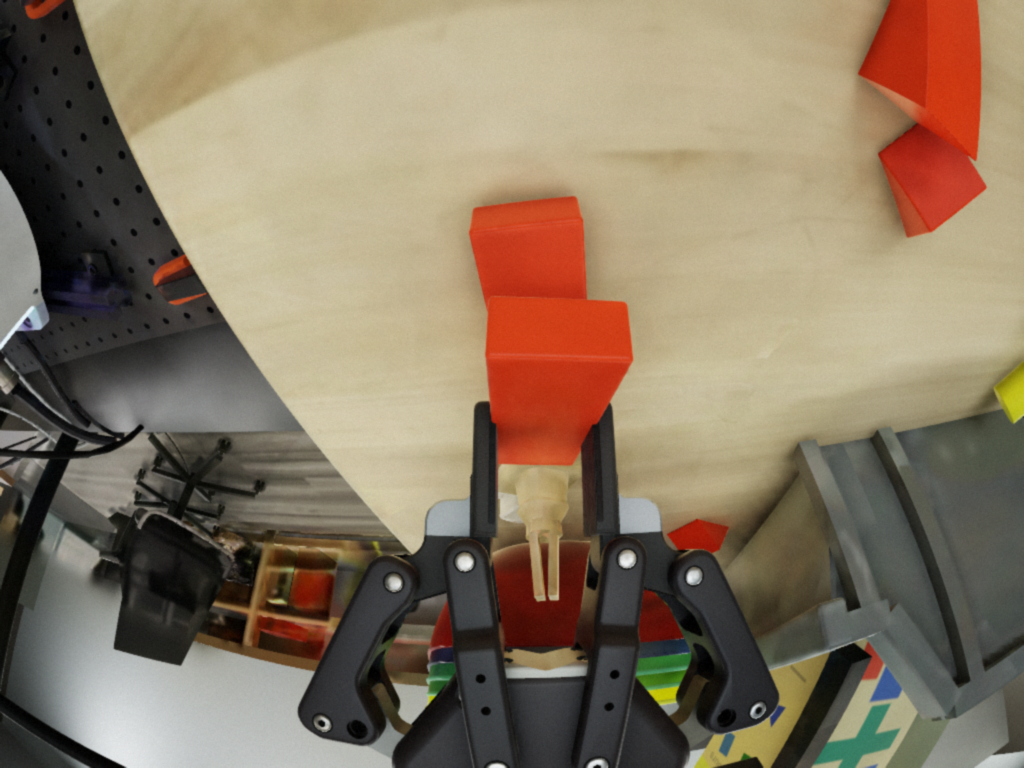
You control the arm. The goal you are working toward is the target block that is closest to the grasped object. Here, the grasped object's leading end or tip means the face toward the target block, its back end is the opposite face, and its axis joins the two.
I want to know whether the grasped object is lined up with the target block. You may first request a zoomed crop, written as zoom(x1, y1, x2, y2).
zoom(360, 40, 840, 520)
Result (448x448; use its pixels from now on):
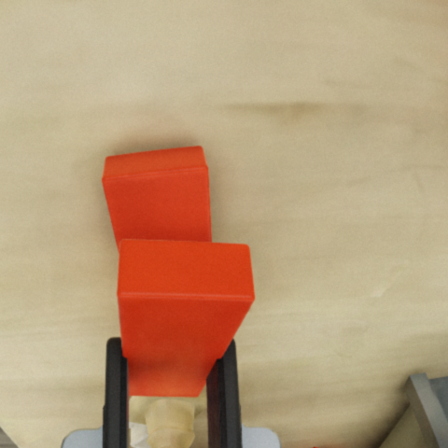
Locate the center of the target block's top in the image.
(170, 288)
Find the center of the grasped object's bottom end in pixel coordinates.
(171, 319)
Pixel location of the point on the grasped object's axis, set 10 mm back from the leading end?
(171, 349)
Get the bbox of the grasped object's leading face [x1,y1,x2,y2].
[119, 237, 250, 363]
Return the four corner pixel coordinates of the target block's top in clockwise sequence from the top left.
(98, 178), (210, 165), (215, 361), (143, 366)
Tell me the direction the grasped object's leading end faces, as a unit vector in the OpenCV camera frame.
[0.02, -0.92, 0.40]
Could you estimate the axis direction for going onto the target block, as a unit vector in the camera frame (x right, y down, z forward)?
[0.01, -0.76, 0.65]
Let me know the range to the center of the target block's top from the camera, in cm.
14.1 cm
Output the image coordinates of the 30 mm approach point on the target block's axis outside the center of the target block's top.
(174, 361)
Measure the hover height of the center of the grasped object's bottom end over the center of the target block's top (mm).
13.5 mm
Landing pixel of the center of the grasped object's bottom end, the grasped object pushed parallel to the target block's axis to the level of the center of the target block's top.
(169, 289)
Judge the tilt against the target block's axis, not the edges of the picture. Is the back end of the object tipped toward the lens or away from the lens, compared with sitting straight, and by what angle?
Away from the lens, 17°
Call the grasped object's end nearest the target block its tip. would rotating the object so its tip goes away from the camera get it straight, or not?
yes
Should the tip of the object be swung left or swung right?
It should be swung left.
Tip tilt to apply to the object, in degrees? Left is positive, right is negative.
+3°
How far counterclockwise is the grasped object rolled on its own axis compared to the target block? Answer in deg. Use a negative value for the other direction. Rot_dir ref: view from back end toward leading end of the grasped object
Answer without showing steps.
-9
